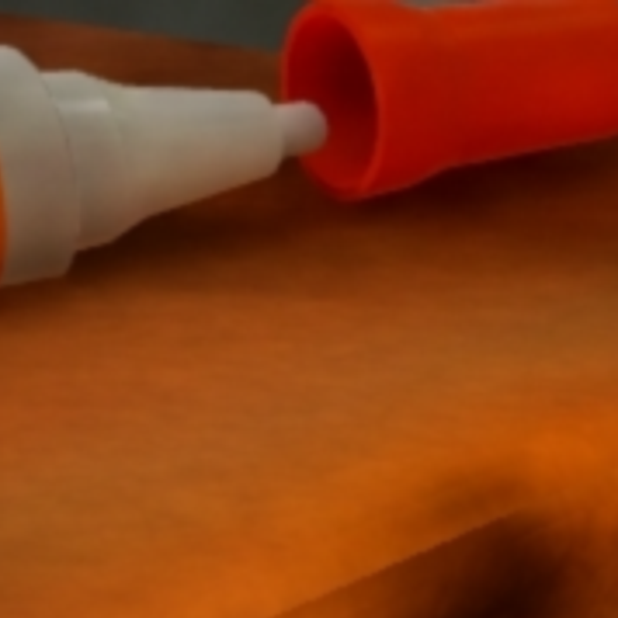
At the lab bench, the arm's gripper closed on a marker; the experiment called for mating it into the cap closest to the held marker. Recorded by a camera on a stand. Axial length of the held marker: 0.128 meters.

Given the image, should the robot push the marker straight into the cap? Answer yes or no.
Yes. It's lined up and straight, so push it straight in.

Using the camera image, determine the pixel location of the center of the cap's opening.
(330, 103)

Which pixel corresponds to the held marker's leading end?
(320, 125)

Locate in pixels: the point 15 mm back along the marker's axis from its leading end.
(142, 150)

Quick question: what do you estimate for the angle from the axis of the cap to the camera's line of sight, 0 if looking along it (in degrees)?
59

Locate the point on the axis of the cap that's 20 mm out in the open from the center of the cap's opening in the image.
(88, 136)

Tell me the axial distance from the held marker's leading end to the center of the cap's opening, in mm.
1.1

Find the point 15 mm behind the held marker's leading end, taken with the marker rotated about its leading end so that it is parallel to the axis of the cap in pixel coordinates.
(141, 151)

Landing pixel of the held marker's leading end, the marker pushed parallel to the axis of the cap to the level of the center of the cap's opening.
(331, 123)
